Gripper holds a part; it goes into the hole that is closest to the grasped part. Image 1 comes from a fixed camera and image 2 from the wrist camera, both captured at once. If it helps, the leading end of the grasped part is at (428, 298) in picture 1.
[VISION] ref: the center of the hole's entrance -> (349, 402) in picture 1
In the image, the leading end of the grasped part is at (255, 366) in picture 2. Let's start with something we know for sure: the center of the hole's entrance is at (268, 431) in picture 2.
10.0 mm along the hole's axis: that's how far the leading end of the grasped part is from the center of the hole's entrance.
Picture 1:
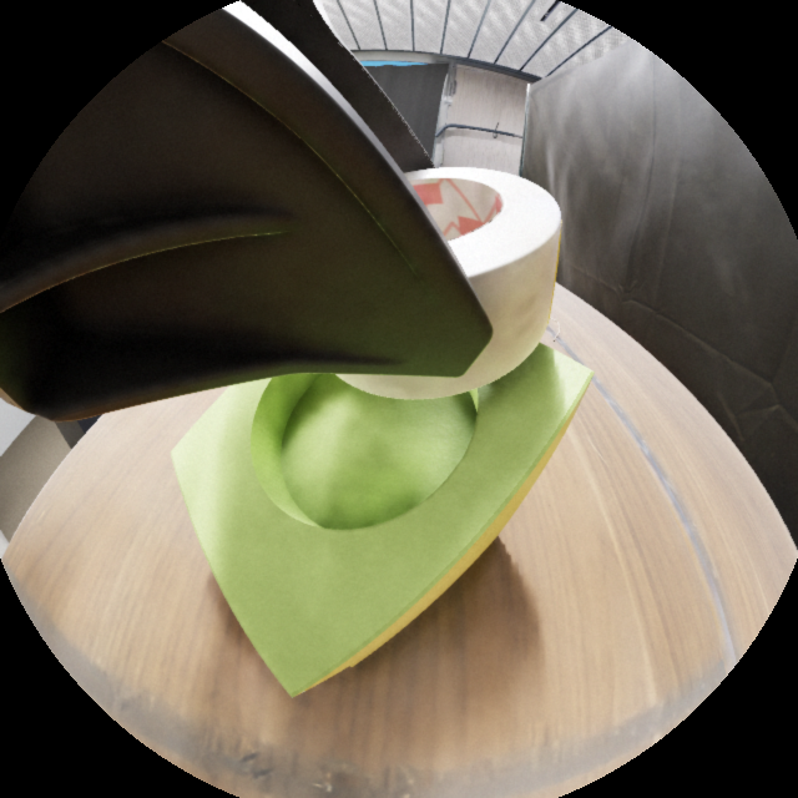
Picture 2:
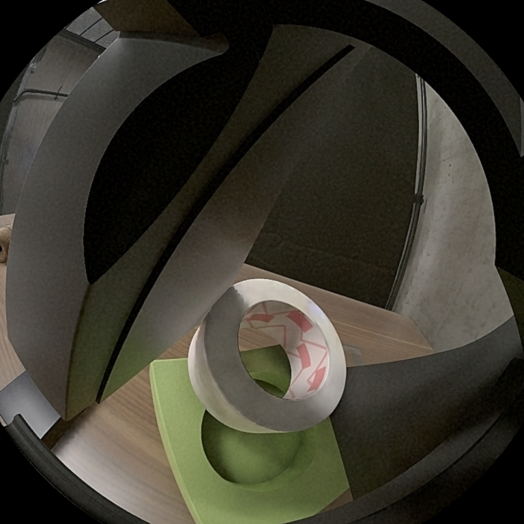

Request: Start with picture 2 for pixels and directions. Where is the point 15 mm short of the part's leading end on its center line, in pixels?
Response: (271, 356)

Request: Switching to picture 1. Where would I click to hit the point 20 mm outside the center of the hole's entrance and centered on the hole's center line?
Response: (315, 355)

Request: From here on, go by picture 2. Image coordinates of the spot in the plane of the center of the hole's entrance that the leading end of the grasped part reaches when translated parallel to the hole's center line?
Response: (247, 370)

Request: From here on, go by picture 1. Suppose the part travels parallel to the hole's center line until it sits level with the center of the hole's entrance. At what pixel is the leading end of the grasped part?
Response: (434, 323)
